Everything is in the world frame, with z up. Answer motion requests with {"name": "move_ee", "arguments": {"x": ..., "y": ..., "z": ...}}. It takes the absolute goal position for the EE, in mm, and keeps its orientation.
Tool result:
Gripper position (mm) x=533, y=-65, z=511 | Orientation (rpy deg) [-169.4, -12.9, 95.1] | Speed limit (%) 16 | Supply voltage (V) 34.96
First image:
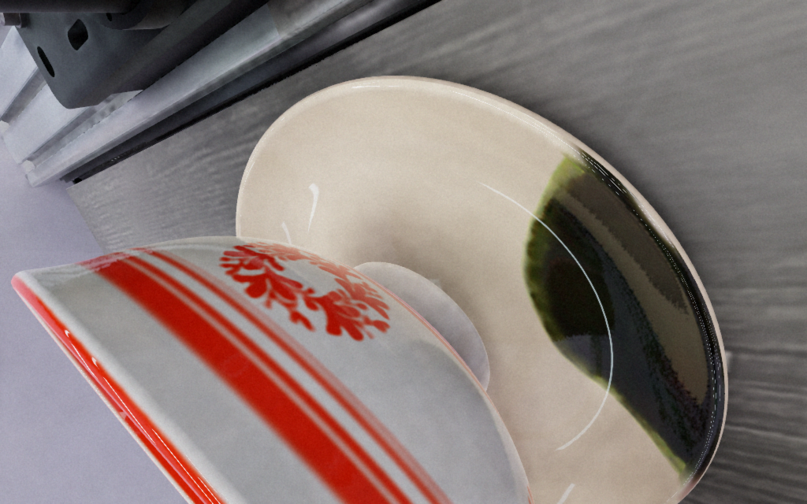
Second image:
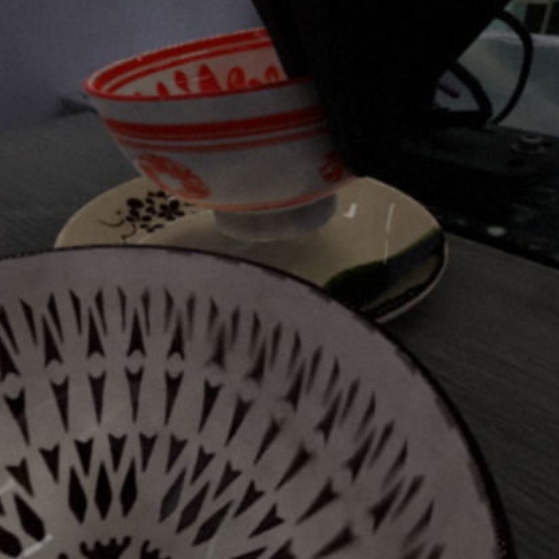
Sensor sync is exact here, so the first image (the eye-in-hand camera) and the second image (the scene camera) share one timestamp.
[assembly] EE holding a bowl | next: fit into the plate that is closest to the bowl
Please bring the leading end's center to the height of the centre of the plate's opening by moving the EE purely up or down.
{"name": "move_ee", "arguments": {"x": 533, "y": -65, "z": 507}}
